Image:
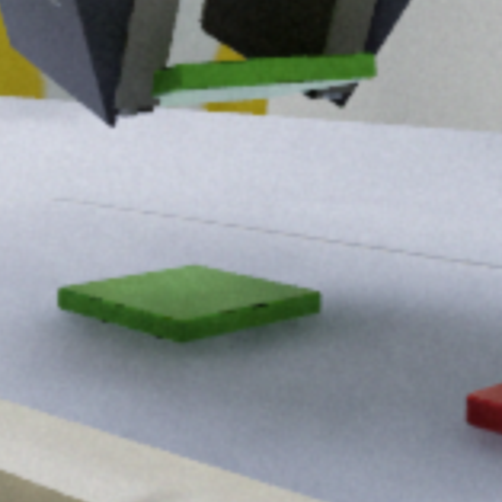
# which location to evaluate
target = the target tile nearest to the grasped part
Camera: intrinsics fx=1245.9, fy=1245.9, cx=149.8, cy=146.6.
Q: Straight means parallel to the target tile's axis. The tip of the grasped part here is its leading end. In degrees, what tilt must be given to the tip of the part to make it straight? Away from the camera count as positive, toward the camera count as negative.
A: +7°
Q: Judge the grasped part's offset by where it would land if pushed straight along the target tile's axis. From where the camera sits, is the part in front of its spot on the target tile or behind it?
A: in front
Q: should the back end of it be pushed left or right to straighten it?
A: right
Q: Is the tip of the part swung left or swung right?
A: It's swung right.
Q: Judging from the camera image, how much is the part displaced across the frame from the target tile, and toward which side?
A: 5.6 mm toward the right
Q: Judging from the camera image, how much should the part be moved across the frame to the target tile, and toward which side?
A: 5.6 mm toward the left
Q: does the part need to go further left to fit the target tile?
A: yes
